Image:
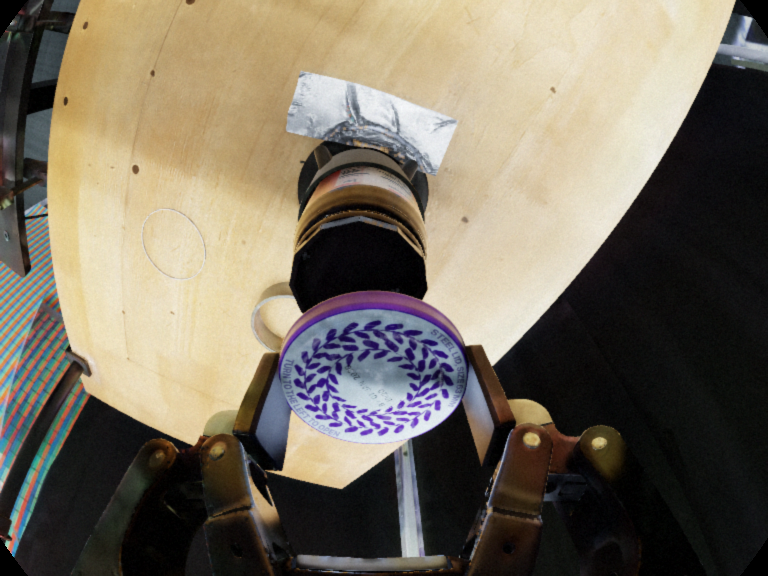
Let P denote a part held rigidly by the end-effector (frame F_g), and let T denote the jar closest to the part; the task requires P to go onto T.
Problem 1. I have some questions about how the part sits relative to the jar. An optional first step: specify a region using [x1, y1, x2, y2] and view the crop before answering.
[130, 120, 460, 450]
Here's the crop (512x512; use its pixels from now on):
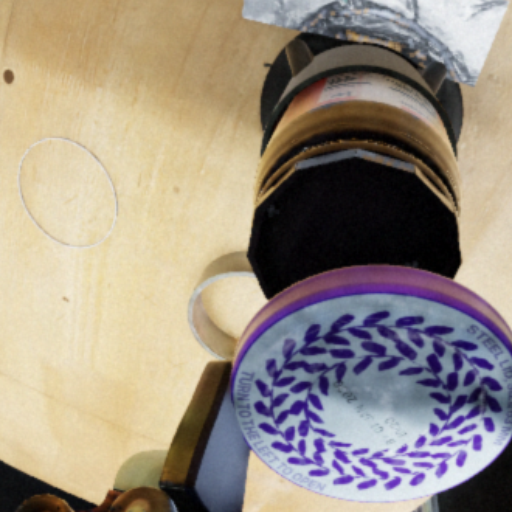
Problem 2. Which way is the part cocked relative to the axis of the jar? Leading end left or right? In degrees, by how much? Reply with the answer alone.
0°
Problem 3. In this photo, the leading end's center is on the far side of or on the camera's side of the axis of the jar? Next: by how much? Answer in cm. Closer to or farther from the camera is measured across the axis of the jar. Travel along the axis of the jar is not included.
Far side, 0.99 cm
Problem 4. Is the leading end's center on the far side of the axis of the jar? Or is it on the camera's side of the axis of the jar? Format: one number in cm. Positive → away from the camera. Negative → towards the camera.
0.99
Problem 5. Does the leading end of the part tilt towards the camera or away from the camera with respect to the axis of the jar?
Away
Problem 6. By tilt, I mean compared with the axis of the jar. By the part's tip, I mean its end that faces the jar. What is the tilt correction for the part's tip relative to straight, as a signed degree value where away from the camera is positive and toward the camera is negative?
-7°
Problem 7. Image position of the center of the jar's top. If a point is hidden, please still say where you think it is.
(353, 259)
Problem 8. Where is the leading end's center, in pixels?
(377, 394)
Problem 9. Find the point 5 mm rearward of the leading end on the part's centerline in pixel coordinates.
(378, 409)
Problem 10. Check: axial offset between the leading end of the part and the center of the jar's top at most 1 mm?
No
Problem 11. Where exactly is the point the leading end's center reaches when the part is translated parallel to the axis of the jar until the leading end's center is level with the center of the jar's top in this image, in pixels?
(377, 288)
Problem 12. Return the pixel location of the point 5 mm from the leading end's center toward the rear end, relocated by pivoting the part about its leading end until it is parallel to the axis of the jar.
(378, 411)
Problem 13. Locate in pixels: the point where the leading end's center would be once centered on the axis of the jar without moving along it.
(347, 363)
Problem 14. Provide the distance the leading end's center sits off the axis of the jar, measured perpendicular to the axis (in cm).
1.20 cm
